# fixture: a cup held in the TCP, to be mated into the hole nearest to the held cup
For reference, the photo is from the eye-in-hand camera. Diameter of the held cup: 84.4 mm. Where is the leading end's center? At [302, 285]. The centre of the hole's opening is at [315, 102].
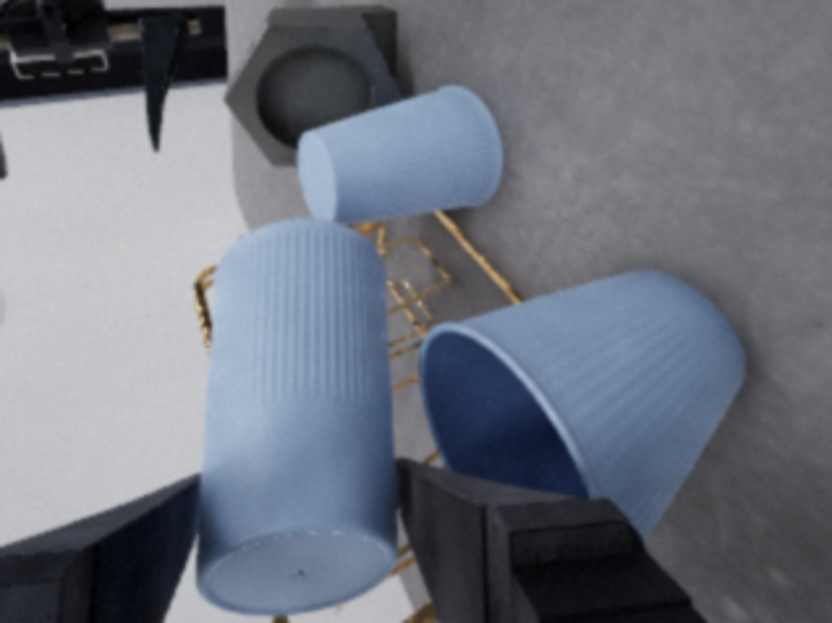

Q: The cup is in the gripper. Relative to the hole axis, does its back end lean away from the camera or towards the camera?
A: towards
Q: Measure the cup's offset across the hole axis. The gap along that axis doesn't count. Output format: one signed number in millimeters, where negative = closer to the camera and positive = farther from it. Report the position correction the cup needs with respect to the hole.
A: -34.5
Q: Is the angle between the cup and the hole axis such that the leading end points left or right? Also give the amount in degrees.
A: left, 0.5°
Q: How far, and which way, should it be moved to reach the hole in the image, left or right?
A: 8.1 mm right
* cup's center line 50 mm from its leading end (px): [301, 381]
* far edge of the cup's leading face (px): [303, 342]
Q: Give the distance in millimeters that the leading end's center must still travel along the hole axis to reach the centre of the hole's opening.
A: Can't tell exactly at this size: roughly 113 to 146 mm. A closer look would help.
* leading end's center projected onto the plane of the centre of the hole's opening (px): [305, 143]
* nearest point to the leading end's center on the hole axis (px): [319, 232]
